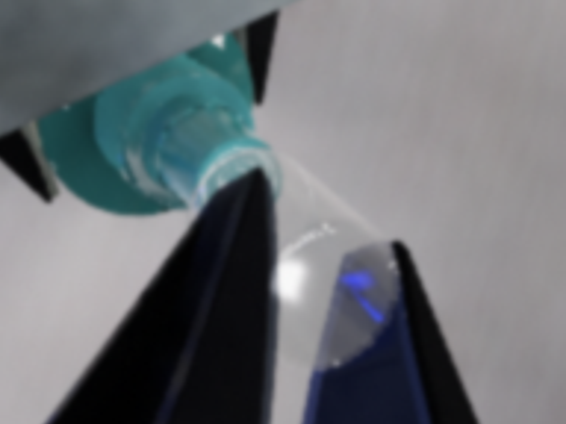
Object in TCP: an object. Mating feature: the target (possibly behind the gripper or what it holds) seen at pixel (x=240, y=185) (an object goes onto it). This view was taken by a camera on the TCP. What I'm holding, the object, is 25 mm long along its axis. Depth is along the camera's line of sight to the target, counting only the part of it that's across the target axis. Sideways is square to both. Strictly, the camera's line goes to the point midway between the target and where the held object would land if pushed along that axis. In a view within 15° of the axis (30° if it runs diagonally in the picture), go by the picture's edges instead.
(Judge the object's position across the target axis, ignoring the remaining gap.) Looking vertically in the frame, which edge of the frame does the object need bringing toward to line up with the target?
The top edge
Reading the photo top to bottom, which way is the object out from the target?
Toward the bottom
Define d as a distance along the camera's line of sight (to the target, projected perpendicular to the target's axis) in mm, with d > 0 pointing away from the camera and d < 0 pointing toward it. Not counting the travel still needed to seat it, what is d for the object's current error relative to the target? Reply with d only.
3.8
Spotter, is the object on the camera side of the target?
No
